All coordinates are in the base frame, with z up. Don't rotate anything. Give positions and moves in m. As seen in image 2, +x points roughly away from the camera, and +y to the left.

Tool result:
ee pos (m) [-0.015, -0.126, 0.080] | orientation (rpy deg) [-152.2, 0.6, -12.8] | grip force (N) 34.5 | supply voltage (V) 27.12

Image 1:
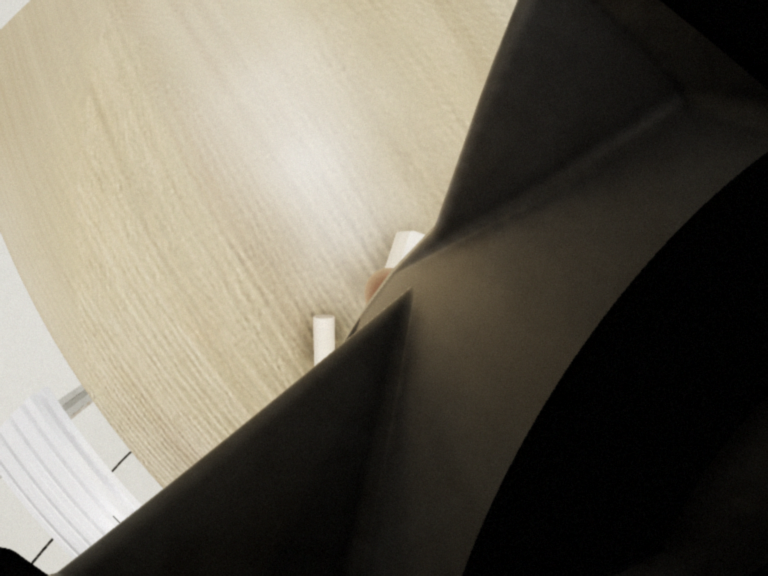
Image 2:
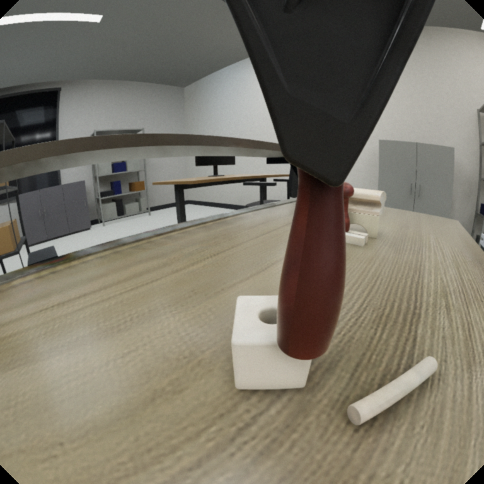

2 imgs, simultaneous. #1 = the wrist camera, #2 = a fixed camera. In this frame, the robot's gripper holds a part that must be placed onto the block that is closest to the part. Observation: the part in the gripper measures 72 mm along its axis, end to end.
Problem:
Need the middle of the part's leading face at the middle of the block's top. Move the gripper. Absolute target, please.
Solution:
[0.001, -0.117, 0.080]
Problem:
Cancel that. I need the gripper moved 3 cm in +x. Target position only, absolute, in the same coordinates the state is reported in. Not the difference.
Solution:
[0.015, -0.126, 0.080]
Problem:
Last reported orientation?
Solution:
[-152.2, 0.6, -12.8]
